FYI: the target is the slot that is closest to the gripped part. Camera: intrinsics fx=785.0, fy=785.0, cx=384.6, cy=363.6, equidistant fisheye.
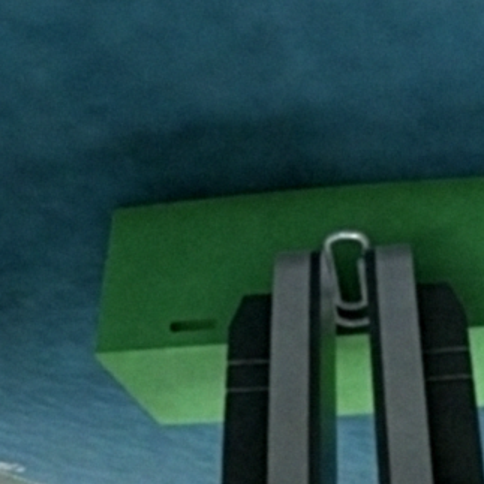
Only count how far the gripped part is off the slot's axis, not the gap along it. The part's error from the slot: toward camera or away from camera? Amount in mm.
Toward camera, 2 mm.
